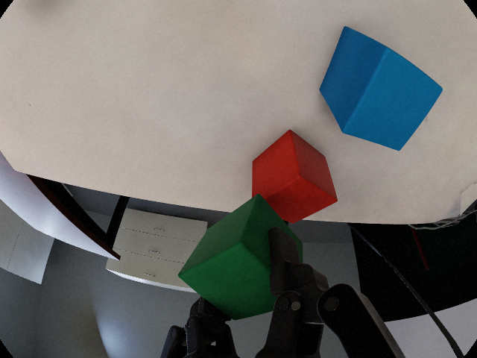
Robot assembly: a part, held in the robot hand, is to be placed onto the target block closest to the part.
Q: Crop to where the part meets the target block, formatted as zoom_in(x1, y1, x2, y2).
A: zoom_in(150, 100, 400, 350)
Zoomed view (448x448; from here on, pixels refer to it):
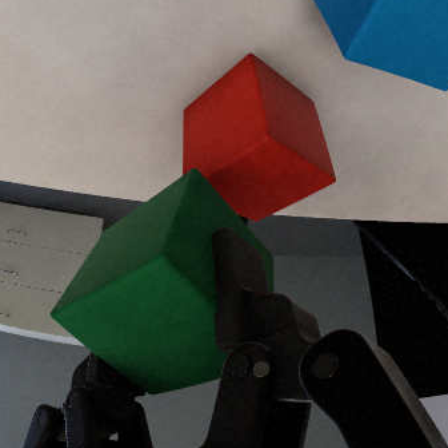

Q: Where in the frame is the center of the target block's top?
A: (261, 188)

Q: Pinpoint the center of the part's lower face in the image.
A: (187, 244)

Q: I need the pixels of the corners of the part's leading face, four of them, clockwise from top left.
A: (103, 230), (195, 164), (274, 256), (179, 303)

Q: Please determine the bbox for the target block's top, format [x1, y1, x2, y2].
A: [180, 137, 338, 223]

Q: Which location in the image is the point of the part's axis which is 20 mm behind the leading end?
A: (176, 278)

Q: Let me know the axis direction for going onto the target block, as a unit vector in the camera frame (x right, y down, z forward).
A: [0.05, -0.79, 0.62]

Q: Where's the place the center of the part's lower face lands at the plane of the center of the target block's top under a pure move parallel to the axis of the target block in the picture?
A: (187, 190)

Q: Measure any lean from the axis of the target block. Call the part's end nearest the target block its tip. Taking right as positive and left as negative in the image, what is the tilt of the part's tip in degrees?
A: 6.2°

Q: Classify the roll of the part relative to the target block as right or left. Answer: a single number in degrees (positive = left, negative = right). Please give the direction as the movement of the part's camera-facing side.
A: -7.2

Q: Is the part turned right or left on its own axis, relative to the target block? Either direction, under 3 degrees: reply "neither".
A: right

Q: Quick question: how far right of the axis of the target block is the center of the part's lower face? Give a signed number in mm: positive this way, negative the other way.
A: -31.8

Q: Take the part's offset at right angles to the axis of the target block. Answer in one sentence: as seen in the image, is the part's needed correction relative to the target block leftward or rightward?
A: Its needed correction is rightward.

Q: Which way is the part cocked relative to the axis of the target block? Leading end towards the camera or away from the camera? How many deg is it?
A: 31.7 degrees away

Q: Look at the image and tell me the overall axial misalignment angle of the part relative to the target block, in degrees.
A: 32.2
